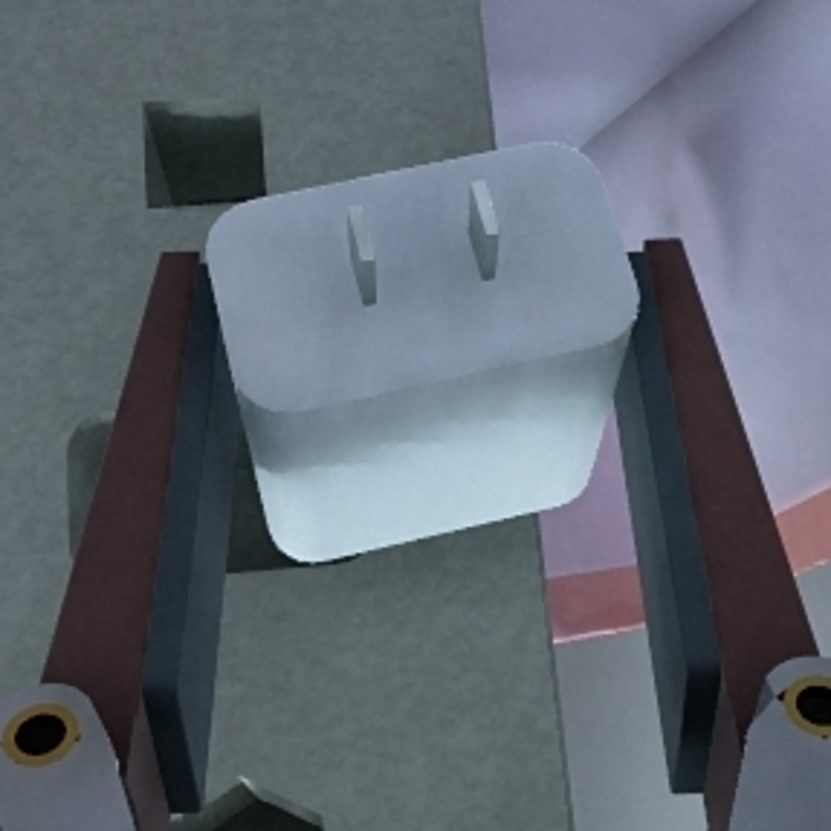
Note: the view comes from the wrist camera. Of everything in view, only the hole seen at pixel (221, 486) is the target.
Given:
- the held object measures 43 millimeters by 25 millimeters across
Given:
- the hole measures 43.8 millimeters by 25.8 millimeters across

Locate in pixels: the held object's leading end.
[419, 448]
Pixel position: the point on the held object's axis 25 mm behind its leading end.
[420, 370]
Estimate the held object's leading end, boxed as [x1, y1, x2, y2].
[240, 331, 601, 574]
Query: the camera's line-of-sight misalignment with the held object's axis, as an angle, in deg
22
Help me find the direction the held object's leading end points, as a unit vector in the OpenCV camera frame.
[-0.05, 0.41, 0.91]
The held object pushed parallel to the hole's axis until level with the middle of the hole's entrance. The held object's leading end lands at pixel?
[417, 493]
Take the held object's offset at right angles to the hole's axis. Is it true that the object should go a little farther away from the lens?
Yes
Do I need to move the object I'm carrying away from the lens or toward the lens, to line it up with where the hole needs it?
I need to move it away from the lens.
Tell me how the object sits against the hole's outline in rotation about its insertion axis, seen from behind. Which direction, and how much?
Counterclockwise, 9 degrees
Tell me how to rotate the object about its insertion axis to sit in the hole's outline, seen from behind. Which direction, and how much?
Clockwise, 9 degrees
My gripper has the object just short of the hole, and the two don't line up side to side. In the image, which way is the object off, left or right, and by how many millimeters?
Right, 28 mm
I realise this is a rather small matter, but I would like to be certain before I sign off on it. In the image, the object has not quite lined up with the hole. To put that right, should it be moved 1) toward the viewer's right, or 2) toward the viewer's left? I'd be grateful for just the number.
2
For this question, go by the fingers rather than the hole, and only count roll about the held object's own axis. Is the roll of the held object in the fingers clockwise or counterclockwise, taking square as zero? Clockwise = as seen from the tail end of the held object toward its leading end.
Counterclockwise
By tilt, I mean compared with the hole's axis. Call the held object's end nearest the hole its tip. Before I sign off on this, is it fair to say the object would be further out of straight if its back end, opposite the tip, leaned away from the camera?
Yes
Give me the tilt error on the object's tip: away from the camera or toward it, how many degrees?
Toward the camera, 5°
